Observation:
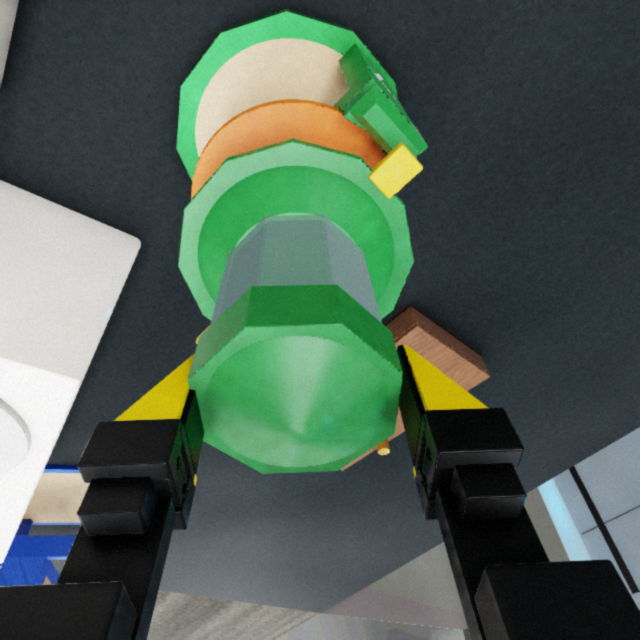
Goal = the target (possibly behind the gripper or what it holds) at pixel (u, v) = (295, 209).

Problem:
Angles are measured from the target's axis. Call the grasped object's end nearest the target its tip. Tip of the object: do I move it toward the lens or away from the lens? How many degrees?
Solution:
Toward the lens, 7°
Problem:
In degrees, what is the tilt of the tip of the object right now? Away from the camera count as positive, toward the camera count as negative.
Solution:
+7°
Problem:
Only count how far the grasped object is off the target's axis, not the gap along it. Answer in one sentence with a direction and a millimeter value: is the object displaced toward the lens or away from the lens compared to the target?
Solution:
It is displaced 1.3 mm away from the lens.
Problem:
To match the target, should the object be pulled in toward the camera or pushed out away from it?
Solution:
Pulled in
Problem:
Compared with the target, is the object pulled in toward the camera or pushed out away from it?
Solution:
Pushed out
